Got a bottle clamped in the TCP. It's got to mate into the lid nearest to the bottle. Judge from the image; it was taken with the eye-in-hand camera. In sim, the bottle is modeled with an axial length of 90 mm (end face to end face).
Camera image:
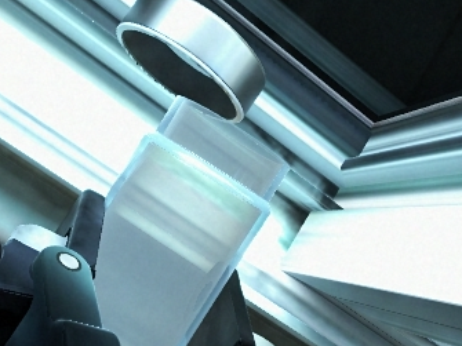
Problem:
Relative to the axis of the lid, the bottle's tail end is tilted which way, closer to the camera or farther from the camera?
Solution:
Farther
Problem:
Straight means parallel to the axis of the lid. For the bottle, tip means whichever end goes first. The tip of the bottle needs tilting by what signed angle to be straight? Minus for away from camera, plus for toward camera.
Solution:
-9°
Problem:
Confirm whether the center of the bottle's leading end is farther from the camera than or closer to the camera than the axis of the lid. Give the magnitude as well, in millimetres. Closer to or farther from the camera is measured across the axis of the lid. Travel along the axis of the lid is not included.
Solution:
5 mm closer
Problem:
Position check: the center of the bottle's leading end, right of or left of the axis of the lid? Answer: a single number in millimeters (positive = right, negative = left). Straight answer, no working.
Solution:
22
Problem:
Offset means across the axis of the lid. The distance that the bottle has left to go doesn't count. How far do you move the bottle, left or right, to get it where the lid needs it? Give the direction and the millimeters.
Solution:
22 mm left
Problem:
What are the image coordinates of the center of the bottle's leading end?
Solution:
[233, 132]
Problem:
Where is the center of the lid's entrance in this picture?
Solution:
[179, 77]
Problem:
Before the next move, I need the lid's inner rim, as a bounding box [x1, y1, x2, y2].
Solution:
[121, 29, 236, 119]
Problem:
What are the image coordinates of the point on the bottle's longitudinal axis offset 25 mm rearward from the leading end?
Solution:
[188, 205]
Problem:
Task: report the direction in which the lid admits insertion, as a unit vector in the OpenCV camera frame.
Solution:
[0.55, -0.83, 0.11]
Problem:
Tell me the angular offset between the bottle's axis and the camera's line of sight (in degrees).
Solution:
84
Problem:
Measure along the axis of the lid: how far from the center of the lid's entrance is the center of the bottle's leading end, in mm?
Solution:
5 mm
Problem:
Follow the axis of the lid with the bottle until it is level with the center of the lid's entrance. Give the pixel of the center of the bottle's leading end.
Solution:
[243, 117]
